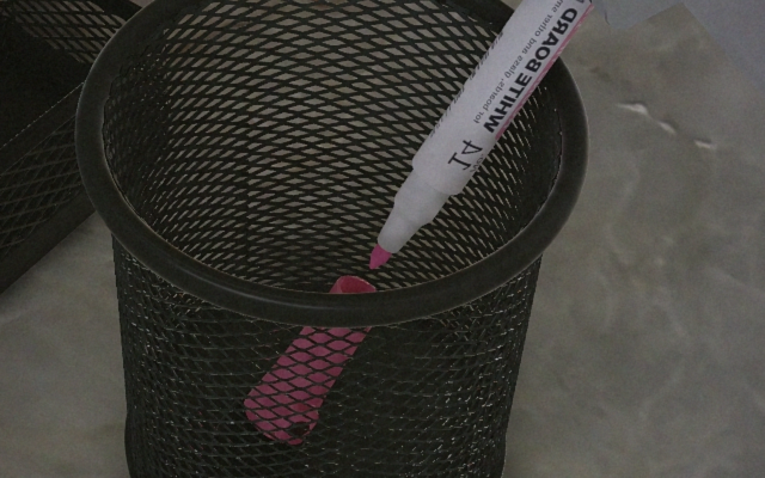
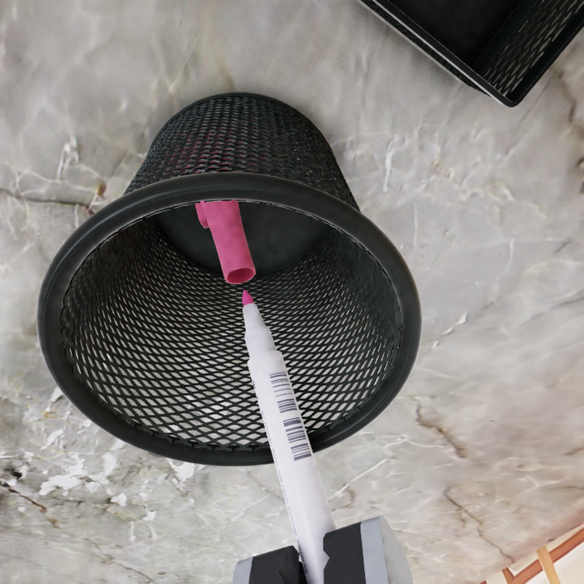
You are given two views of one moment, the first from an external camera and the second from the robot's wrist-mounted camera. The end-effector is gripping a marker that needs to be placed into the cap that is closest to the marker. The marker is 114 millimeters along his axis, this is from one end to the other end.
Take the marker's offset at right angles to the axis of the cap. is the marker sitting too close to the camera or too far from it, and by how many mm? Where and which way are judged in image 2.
too close to the camera, 1.6 mm
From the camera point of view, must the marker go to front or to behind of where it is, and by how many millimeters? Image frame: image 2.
To behind, 1.6 mm
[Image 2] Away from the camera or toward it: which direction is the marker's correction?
Away from the camera.
